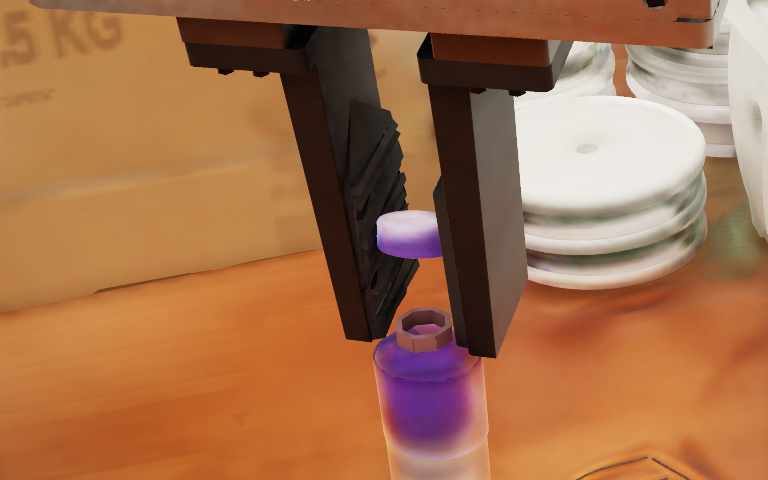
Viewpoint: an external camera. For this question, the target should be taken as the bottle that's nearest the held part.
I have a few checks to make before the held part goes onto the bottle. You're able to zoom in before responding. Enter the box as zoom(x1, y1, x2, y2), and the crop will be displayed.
zoom(290, 160, 510, 380)
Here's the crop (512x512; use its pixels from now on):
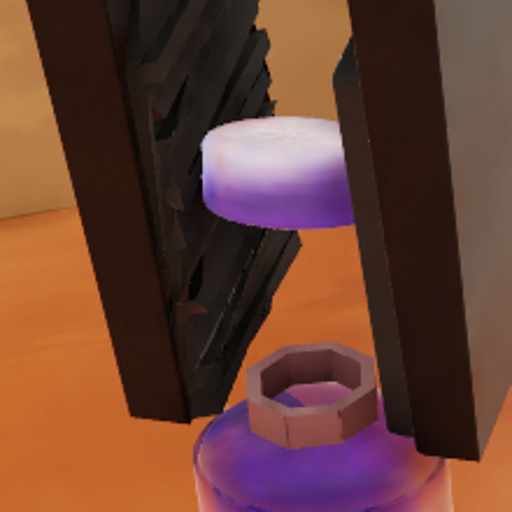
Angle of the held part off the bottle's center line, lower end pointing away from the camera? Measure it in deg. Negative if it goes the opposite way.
-13
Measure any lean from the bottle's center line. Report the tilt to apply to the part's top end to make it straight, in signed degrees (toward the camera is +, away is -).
+13°
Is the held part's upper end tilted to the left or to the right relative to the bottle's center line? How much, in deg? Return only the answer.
right, 6 degrees
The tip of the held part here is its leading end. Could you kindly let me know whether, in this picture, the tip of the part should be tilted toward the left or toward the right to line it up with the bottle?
The tip should be tilted toward the right.
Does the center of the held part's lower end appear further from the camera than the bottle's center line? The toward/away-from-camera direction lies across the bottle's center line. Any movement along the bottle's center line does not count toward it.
yes
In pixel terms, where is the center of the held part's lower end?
(293, 207)
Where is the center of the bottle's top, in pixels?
(310, 378)
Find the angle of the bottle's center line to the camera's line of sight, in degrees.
57 degrees
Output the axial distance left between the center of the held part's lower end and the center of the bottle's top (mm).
18 mm
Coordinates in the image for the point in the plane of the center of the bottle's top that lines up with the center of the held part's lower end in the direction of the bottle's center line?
(310, 359)
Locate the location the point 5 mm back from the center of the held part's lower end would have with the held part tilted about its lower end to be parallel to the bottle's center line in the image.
(288, 163)
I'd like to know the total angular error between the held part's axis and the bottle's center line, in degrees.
15 degrees
